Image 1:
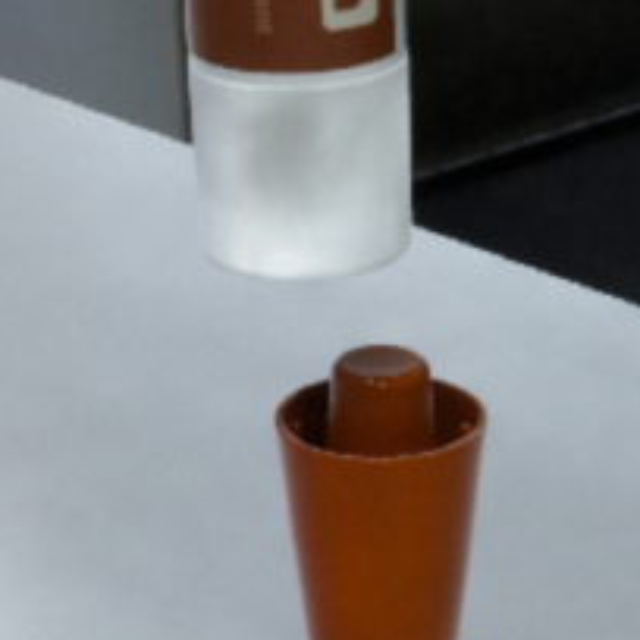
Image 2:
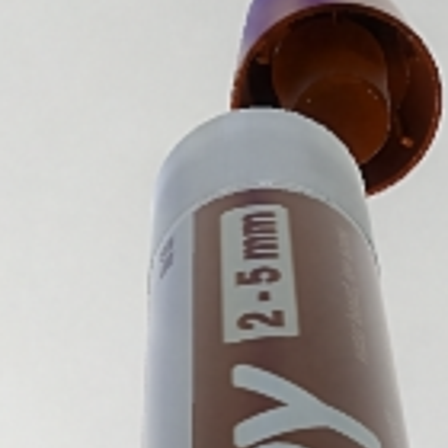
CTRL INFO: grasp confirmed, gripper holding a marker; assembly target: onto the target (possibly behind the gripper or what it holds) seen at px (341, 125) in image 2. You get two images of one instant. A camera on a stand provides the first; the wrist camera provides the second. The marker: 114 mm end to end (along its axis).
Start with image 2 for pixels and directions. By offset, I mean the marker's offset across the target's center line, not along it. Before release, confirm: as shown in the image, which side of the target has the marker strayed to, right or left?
Left

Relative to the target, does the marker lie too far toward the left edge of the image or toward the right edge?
It lies too far toward the left edge.

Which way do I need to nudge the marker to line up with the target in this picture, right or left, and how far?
Right, 8.2 mm

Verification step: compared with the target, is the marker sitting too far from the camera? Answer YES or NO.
YES

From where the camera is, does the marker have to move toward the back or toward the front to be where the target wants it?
front
